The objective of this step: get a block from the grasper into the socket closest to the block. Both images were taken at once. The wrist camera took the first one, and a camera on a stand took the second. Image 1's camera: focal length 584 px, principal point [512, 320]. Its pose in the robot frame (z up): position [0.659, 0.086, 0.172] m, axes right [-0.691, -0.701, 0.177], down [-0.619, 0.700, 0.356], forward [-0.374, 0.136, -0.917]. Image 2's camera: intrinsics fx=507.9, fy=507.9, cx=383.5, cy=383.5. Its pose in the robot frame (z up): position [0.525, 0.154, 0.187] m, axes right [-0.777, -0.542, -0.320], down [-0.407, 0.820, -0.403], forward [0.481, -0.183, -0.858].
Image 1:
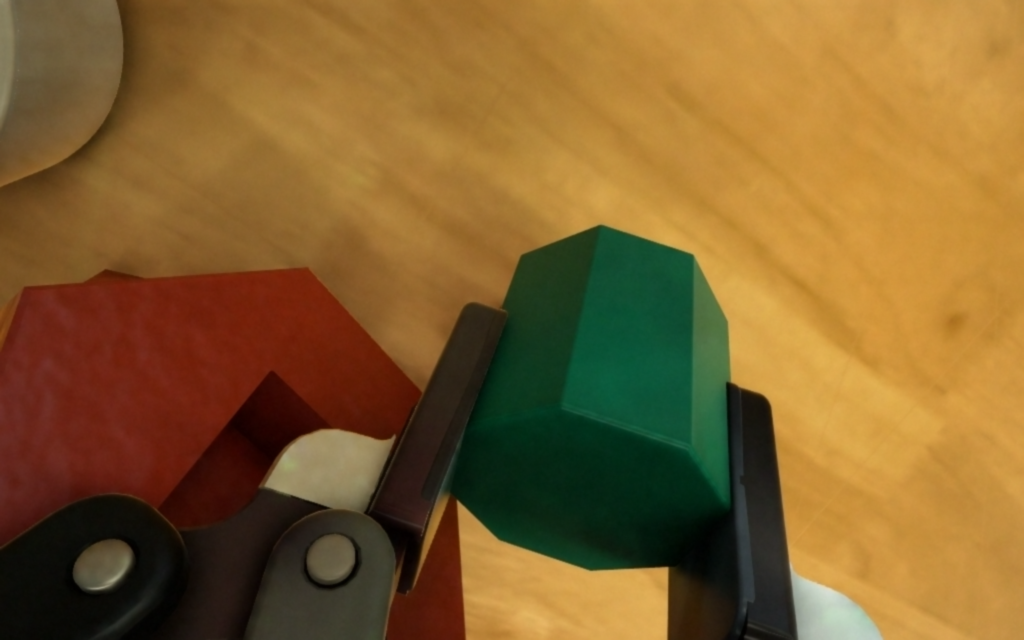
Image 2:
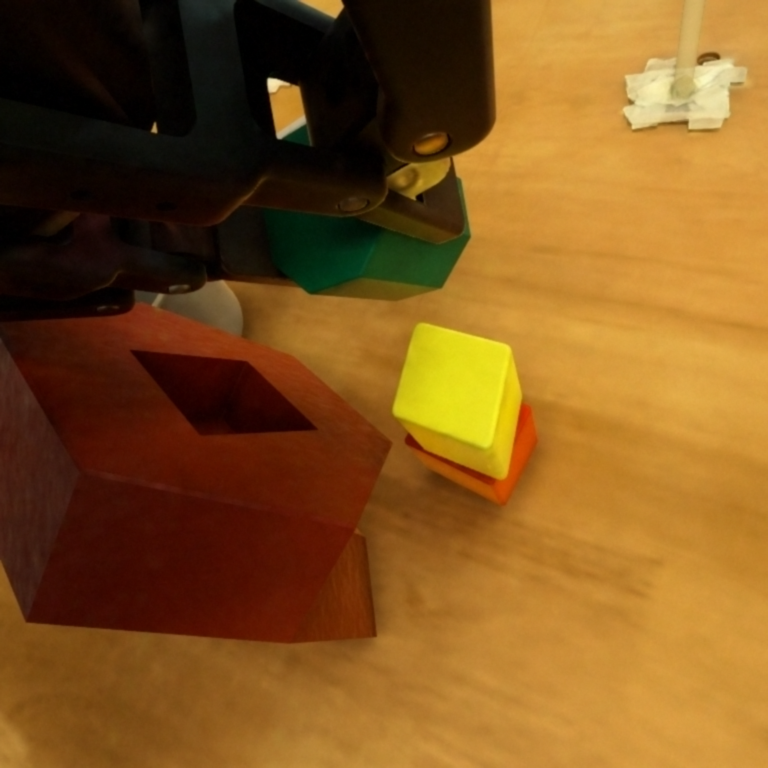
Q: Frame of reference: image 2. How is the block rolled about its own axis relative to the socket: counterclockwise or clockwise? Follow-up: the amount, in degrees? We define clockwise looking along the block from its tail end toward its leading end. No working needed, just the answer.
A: 5 degrees counterclockwise
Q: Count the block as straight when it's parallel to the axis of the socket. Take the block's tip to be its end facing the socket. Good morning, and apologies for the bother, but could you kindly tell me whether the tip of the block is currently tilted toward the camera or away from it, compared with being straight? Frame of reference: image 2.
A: Away
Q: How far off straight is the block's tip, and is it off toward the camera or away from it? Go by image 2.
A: 7°, away from the camera
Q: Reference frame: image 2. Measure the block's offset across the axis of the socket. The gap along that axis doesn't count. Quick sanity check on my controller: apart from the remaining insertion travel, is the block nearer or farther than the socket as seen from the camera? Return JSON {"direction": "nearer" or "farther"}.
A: {"direction": "farther"}
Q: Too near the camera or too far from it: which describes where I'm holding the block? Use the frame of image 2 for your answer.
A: Too far from it.
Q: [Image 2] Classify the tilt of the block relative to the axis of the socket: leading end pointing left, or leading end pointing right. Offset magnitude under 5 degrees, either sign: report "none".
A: none
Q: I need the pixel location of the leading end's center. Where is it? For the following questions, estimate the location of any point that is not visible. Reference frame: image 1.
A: [500, 417]
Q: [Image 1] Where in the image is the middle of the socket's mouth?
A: [292, 511]
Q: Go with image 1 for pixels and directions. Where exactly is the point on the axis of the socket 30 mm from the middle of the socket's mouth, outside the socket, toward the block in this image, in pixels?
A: [410, 469]
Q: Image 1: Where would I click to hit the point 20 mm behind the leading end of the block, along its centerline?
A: [604, 395]
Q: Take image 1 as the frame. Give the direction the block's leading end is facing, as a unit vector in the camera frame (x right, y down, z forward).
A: [-0.82, 0.26, 0.51]
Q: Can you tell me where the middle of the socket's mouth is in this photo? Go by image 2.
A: [228, 391]
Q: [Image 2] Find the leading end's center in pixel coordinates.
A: [338, 283]
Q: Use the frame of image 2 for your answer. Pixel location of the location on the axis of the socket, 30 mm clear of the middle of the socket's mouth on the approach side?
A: [271, 294]
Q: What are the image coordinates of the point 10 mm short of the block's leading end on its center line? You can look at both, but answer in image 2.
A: [354, 249]
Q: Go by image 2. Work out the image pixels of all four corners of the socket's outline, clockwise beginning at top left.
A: [128, 349], [247, 360], [319, 430], [200, 435]
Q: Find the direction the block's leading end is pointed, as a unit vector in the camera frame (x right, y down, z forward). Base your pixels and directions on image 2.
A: [-0.45, 0.80, 0.40]
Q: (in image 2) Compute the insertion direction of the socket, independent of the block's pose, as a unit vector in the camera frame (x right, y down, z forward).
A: [-0.46, 0.84, 0.29]
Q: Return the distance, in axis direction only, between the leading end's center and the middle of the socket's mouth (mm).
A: 39
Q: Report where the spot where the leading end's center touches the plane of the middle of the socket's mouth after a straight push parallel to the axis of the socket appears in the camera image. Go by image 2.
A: [279, 405]
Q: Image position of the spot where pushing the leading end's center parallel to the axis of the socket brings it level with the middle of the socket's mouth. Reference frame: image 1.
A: [348, 473]
